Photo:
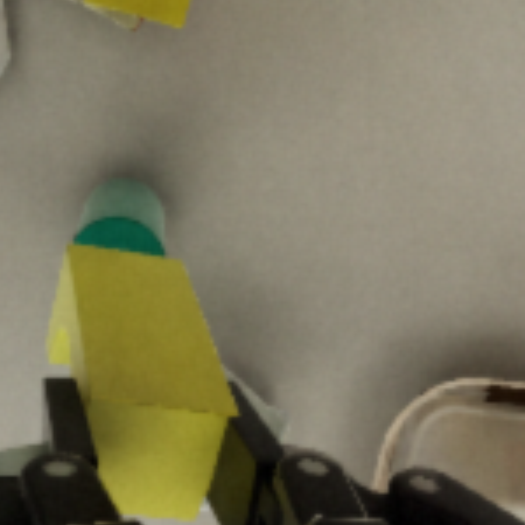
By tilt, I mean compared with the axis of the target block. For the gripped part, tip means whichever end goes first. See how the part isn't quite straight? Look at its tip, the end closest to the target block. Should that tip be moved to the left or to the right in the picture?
Right
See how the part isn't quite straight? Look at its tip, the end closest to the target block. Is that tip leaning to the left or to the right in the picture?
Left
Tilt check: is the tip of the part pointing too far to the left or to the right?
left
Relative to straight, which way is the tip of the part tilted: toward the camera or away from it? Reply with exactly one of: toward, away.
toward
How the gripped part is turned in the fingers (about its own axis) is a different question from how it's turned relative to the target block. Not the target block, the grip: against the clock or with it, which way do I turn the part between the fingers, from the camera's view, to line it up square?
against
